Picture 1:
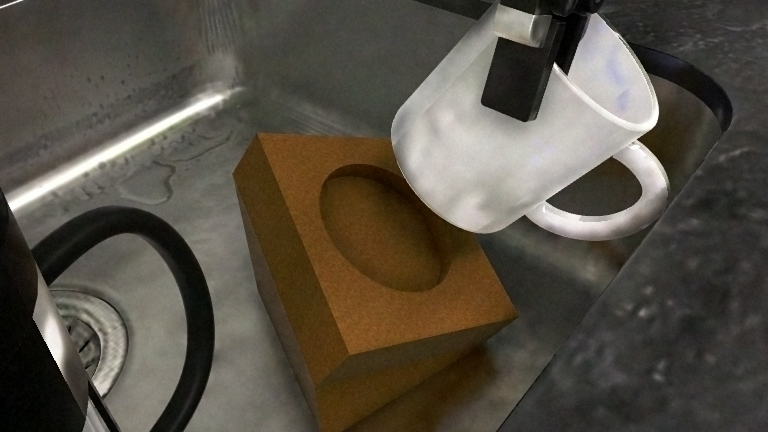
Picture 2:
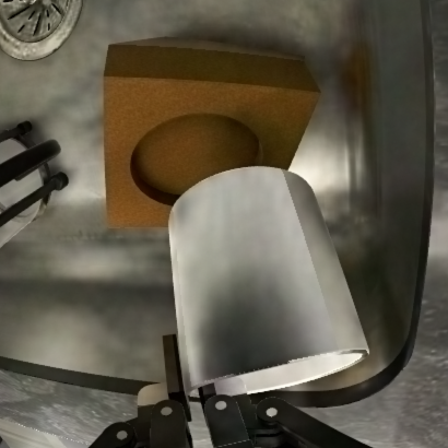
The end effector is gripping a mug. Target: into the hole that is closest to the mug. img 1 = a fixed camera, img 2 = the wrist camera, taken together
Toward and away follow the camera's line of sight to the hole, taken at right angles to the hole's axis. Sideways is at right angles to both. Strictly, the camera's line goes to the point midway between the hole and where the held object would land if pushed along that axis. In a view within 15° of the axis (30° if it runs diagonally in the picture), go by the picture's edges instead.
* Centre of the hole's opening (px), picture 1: x=388, y=224
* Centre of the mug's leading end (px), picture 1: x=451, y=168
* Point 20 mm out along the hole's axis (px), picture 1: x=409, y=201
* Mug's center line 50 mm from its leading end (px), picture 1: x=523, y=106
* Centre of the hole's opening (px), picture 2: x=197, y=165
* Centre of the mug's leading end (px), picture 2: x=241, y=209
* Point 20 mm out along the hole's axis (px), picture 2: x=201, y=191
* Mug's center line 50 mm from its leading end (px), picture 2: x=261, y=298
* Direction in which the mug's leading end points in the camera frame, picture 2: [-0.17, -0.83, 0.52]
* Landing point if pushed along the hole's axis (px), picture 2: x=230, y=158
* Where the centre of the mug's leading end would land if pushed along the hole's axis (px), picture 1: x=410, y=212
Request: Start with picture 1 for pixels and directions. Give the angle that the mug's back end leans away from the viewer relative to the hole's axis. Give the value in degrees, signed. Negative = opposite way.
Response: -1
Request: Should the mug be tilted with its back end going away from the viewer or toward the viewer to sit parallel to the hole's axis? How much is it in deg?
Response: Away, 1 degree
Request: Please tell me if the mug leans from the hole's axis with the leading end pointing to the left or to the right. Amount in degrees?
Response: Left, 5 degrees
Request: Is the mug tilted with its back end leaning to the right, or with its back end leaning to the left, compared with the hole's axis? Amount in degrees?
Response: Right, 5 degrees
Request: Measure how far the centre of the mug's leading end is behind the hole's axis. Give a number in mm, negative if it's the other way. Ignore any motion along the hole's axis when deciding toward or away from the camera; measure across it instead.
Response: 19.2
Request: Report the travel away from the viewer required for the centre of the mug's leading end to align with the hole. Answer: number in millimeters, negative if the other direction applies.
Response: -19.2
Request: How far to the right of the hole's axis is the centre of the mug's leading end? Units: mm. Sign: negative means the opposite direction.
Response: 4.0
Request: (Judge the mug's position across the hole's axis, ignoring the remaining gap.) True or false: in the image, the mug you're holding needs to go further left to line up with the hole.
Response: True
